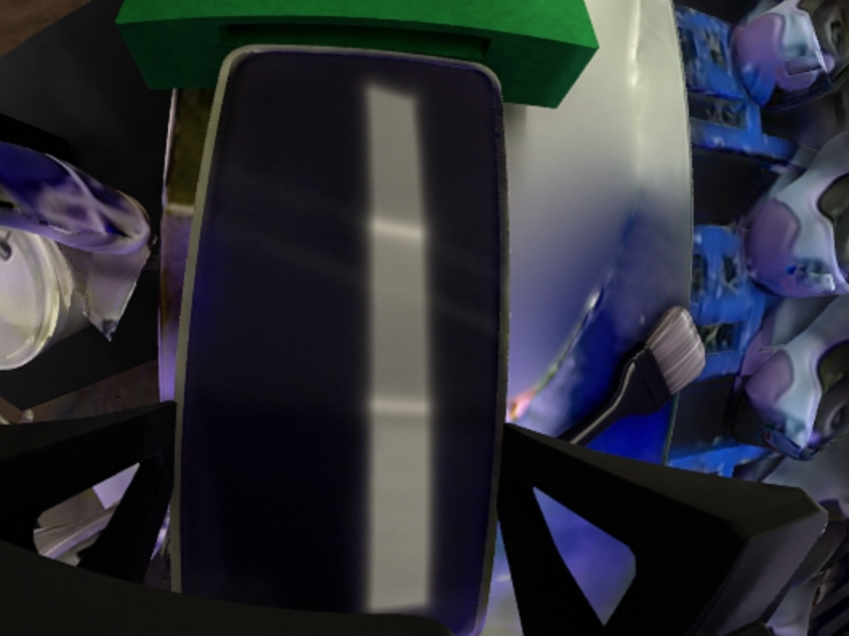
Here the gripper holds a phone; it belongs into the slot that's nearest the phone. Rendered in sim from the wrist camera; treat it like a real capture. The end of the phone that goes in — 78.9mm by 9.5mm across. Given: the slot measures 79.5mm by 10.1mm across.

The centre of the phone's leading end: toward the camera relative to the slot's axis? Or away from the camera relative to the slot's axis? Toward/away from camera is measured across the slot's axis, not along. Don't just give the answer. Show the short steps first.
Leading end at (363, 56), slot at (354, 37)
Gap along the axis ≈ 5.5 mm
Pushed straight in, it lands at (363, 42)
Its miss has a component of 4.9 px away from the camera
Scale that way ≈ 2.25 px/mm
Offset = 4.9 / 2.25 = 2.2 mm
=> Away

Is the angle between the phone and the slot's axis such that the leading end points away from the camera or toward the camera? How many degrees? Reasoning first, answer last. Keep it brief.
If it were straight, the phone would be seen about 49° from end-on
It's seen about 54° from end-on
Its rear end leans 54 - 49 = 5° away from the camera, so its leading end points toward the camera
=> 5 deg toward

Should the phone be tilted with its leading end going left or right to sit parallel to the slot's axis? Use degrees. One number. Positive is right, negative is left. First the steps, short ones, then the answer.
Leading end at (363, 56)
50 mm back along its center line: (351, 222)
If it were straight, that would be at (358, 217)
The difference has a component of 6.2 px left
At about 4.1 px/mm, that's 6.2 / 4.1 = 1.5 mm
Its rear end leans asin(1.5 / 50) = 2° that way, so its leading end points right
=> -2
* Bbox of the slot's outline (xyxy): [217, 24, 493, 59]
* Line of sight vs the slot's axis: 47 deg
